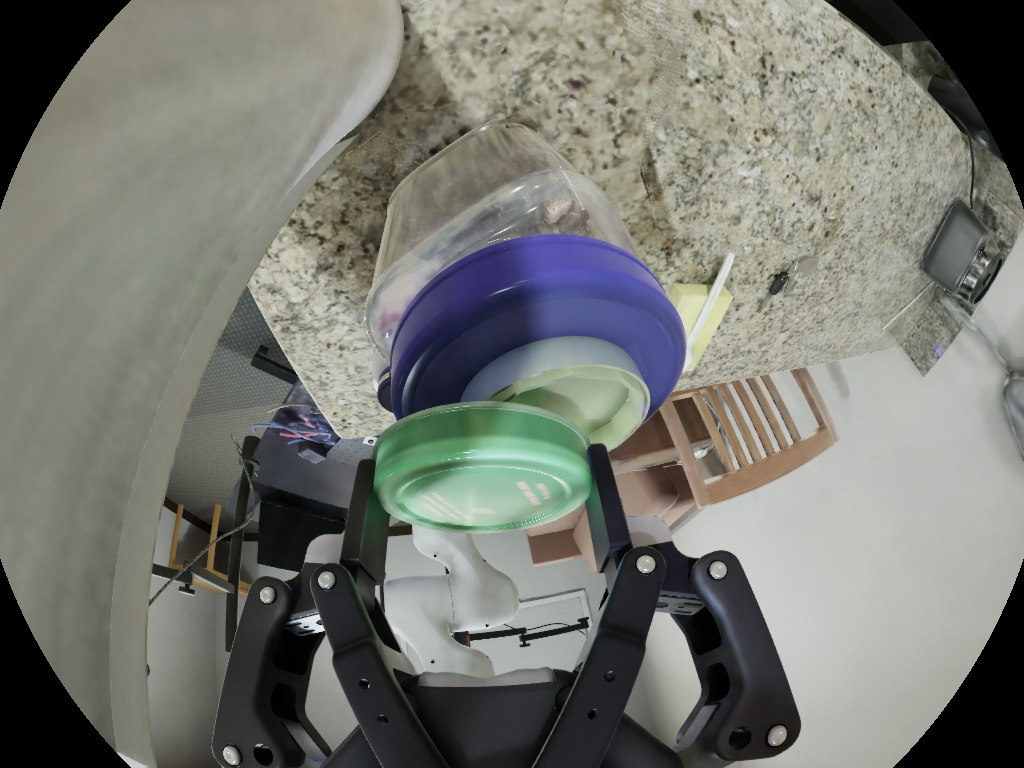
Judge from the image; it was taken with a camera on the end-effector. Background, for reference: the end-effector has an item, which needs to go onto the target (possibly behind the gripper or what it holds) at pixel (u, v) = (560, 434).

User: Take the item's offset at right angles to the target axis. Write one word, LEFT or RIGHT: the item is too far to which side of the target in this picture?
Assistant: LEFT
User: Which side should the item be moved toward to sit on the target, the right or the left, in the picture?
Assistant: right
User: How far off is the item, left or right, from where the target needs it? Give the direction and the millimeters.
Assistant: 28.1 mm left
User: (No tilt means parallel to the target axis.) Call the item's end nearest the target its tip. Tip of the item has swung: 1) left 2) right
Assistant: 2
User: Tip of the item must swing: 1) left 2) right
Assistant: 1
